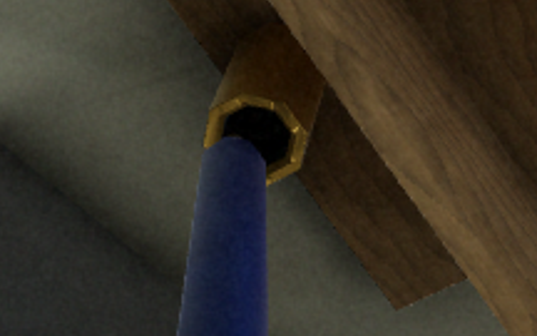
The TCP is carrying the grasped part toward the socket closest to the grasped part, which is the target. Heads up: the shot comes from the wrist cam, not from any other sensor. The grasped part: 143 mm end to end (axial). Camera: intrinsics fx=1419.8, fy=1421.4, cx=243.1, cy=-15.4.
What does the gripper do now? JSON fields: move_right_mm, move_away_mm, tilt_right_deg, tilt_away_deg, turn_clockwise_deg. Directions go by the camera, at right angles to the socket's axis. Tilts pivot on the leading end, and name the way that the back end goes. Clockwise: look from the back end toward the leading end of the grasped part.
{"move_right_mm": 3.1, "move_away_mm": -1.2, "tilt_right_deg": -5, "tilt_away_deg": 16, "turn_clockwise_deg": 0}
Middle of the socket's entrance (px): (254, 140)
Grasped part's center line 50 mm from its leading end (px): (227, 250)
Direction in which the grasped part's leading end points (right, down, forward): [0.01, -0.18, 0.98]
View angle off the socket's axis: 31.9°
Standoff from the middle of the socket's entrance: 1 mm
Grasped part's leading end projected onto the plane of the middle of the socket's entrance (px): (234, 139)
